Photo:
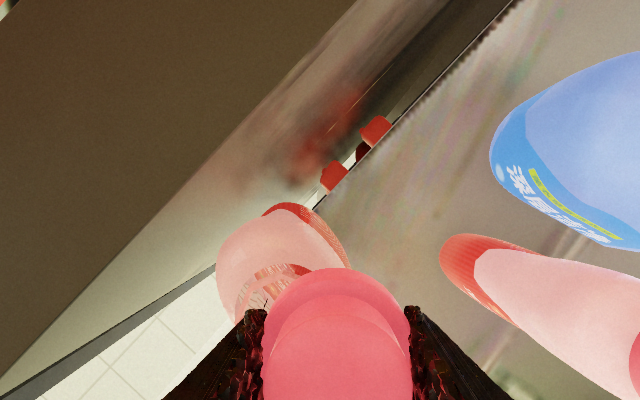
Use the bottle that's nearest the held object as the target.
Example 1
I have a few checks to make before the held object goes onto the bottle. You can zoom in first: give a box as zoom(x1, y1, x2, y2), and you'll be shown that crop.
zoom(160, 80, 480, 400)
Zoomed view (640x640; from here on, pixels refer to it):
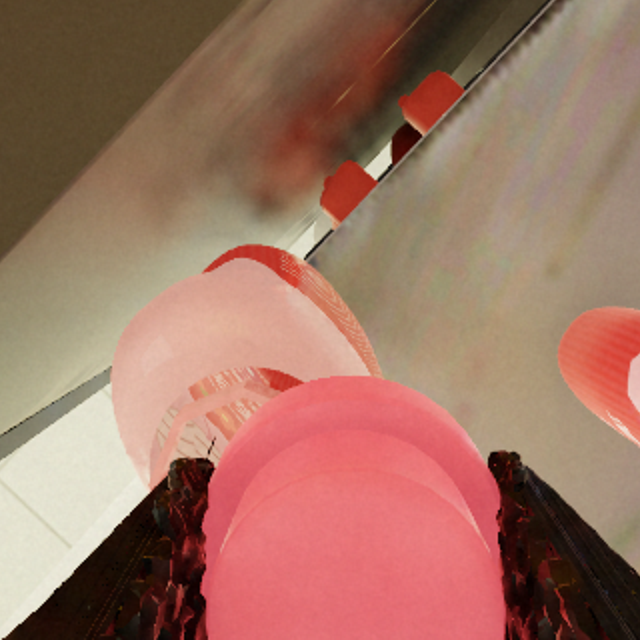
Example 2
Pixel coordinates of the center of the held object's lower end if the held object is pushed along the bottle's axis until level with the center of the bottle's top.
[346, 459]
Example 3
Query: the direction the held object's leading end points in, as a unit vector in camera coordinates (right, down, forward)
[0.03, 0.01, 1.00]
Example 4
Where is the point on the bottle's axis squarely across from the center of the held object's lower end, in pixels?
[223, 550]
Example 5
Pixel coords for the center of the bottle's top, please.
[244, 484]
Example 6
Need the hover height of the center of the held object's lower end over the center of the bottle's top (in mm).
26.0 mm
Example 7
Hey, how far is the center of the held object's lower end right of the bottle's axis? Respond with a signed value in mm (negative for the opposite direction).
+15.5
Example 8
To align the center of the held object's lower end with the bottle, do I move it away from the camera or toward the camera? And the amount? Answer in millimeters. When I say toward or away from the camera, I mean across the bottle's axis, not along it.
Away, 6.0 mm
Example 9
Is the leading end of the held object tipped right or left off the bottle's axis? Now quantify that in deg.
Right, 1°
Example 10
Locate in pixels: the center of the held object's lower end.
[351, 520]
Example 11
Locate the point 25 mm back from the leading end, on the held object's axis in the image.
[354, 612]
